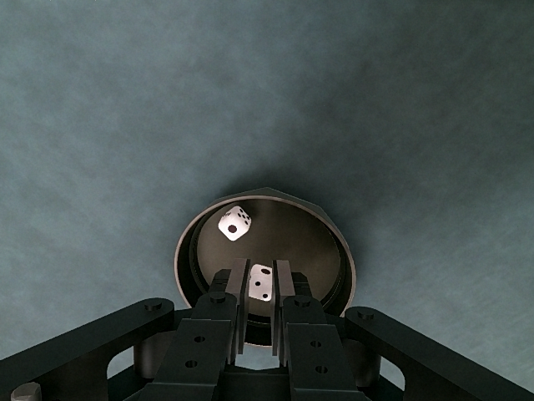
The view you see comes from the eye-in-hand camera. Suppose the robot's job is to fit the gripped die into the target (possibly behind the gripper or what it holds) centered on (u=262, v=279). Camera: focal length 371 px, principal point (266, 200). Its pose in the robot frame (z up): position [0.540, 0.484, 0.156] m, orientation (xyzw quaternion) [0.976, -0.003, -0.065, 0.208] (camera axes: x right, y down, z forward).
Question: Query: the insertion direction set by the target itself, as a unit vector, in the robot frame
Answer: [0.00, 0.00, -1.00]
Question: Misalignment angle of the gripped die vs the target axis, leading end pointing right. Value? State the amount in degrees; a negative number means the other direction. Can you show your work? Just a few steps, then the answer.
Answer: Leading end at (261, 275)
10 mm back along its center line: (261, 288)
If it were straight, that would be at (258, 289)
The difference has a component of 2.7 px right
At about 2.45 px/mm, that's 2.7 / 2.45 = 1.1 mm
Its rear end leans asin(1.1 / 10) = 6° that way, so its leading end points left
Answer: -6
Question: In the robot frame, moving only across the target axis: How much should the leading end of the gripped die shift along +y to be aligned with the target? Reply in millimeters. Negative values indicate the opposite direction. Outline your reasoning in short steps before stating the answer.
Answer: Move right ≈ 0.6 mm, along [0.97, -0.23, 0.00]
Move to the far side ≈ 5.8 mm, along [-0.23, -0.97, 0.00]
y: 0.6 × -0.23 + 5.8 × -0.97 = -5.8 mm
Answer: -5.8
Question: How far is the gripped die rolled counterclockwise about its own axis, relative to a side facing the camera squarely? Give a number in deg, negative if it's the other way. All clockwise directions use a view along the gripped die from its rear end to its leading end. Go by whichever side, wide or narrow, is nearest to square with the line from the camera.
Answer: -16
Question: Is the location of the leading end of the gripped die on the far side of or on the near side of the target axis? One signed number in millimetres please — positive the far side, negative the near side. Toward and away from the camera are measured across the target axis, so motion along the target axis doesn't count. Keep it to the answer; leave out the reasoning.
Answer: -5.8
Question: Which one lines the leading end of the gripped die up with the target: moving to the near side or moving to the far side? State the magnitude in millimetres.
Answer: Far side, 5.8 mm
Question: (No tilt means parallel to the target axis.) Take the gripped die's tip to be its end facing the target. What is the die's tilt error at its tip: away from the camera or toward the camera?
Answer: The tip is off by 5° away from the camera.
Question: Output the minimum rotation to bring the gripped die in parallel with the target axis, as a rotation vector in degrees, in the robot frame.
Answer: [4, -7, 0]
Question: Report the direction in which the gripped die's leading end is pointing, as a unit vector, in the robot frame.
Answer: [-0.13, -0.06, -0.99]
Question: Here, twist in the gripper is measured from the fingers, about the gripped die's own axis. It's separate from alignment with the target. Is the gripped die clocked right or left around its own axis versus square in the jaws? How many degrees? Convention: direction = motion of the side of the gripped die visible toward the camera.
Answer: Right, 15°
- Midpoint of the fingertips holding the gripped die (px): (260, 288)
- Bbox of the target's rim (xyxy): [177, 198, 351, 346]
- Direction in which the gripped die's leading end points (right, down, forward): [0.00, -0.35, 0.94]
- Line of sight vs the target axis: 37°
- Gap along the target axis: 5.0 mm
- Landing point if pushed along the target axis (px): (263, 268)
